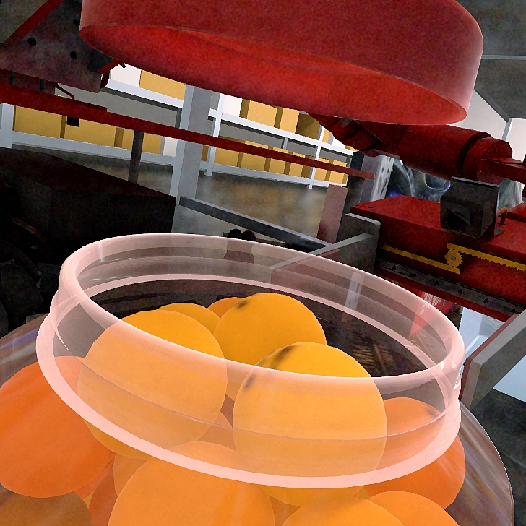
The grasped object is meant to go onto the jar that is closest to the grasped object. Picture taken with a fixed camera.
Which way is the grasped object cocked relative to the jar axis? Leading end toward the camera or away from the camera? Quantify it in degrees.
away, 0.7 deg
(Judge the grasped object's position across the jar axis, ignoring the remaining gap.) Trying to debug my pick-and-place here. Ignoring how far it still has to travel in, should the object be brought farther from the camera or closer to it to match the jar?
Closer
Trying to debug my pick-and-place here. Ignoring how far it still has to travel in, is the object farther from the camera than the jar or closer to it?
Farther
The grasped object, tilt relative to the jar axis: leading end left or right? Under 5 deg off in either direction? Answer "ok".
ok
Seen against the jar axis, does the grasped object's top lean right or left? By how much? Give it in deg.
left, 0.6 deg
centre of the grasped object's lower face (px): (276, 87)
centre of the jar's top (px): (269, 282)
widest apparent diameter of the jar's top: 414 px
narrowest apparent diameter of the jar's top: 130 px
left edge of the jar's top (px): (81, 244)
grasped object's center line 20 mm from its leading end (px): (288, 26)
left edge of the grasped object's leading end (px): (96, 50)
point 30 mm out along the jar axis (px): (288, 191)
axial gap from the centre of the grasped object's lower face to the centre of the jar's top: 62.8 mm
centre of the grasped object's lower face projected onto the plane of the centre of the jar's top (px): (243, 258)
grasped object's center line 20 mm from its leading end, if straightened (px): (288, 26)
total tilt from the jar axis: 0.9 deg
